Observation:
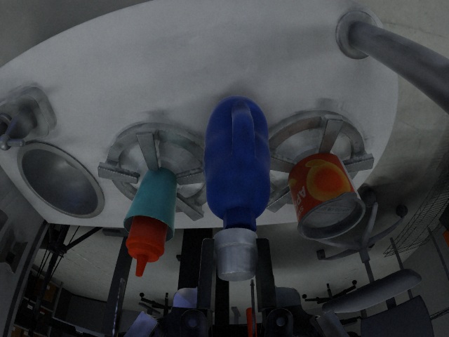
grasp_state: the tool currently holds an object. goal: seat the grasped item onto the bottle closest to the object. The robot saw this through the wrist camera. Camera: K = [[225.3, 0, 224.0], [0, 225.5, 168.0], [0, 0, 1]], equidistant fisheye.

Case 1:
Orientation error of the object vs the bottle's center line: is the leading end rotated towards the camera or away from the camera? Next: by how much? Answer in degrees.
Towards, 4°
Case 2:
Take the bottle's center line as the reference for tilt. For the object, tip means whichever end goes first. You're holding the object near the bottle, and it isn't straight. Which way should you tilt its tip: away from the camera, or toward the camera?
away
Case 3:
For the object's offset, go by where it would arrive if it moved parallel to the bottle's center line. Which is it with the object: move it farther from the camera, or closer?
Move it farther from the camera, 2.6 mm.
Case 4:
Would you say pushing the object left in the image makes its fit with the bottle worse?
Yes
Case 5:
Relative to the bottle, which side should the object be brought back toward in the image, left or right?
Right
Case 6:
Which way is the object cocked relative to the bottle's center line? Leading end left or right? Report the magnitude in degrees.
0°
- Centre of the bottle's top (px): [239, 231]
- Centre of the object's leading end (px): [235, 237]
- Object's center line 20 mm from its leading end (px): [236, 271]
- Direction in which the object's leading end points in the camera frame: [0.00, -0.73, 0.69]
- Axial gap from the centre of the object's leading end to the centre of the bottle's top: 5.6 mm
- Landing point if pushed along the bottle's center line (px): [235, 229]
